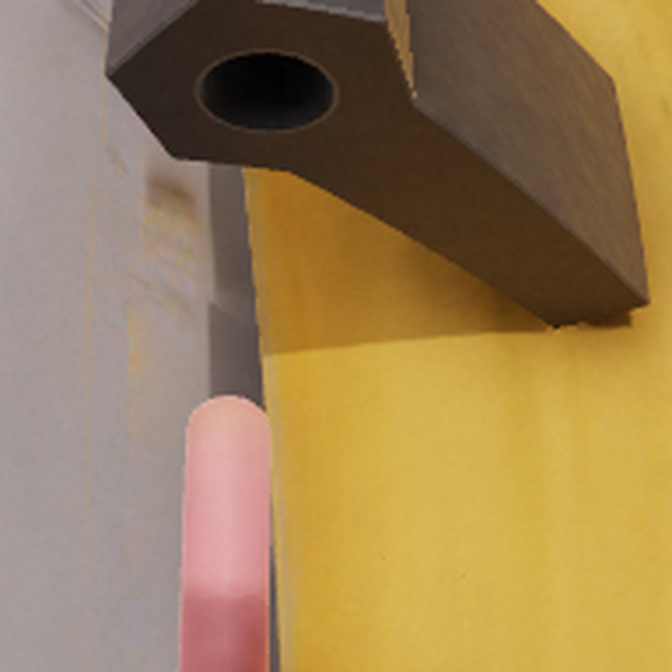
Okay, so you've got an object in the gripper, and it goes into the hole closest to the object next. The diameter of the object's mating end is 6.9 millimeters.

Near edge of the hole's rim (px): (268, 52)
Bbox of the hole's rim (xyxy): [199, 53, 333, 130]
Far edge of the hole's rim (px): (265, 131)
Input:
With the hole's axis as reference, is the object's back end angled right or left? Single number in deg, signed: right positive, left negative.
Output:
+1
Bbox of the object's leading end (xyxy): [191, 387, 267, 416]
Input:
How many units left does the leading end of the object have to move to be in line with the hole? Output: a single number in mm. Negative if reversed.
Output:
-3
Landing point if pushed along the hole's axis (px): (237, 125)
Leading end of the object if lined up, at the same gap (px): (261, 379)
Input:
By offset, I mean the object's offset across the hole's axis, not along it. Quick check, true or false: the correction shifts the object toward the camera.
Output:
True
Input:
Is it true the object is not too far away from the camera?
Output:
No
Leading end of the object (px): (229, 402)
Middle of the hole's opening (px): (266, 93)
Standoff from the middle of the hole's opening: 30 mm
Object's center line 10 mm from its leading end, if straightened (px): (225, 516)
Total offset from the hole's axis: 6 mm
